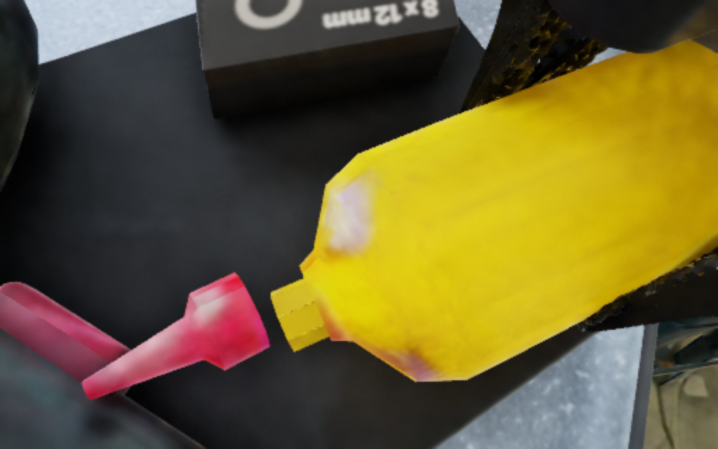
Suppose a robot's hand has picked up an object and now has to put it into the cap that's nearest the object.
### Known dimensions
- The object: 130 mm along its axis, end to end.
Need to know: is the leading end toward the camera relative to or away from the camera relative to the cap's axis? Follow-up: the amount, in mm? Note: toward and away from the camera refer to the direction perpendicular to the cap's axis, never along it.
Unclear from this view: somewhere between 8 mm toward and 4 mm away. A closer look or another angle would help.
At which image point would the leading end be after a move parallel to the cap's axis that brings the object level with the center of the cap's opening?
x=261, y=331
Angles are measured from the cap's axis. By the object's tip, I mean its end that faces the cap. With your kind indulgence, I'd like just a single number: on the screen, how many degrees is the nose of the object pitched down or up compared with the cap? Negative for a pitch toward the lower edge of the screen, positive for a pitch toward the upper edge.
+1.9°
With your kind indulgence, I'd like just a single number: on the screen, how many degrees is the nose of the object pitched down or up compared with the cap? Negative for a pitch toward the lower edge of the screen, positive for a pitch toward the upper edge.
+1.9°
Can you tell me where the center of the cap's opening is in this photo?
x=250, y=310
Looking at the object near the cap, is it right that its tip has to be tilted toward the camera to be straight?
Yes
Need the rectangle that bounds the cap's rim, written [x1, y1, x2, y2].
[236, 278, 265, 342]
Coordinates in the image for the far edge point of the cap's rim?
x=247, y=312
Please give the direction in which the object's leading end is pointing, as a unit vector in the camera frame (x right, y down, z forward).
[-0.91, 0.38, -0.13]
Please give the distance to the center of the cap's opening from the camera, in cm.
12.8 cm
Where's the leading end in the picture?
x=282, y=321
